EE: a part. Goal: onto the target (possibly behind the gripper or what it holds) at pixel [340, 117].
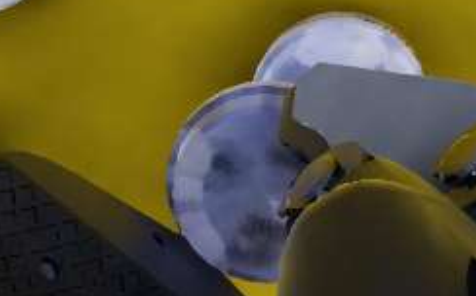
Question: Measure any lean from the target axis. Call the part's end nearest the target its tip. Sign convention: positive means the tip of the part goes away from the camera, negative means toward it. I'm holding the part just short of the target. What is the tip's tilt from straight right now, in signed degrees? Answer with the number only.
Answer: 8

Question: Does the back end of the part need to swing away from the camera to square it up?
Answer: Yes

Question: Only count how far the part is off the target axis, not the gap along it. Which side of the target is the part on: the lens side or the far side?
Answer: the far side

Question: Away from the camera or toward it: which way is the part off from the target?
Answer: away

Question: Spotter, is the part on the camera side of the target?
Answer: No

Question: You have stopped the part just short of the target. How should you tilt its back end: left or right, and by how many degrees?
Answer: Right, 4°

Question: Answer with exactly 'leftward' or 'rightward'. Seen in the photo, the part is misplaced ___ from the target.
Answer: leftward

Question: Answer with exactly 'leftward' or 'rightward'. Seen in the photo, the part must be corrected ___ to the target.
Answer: rightward
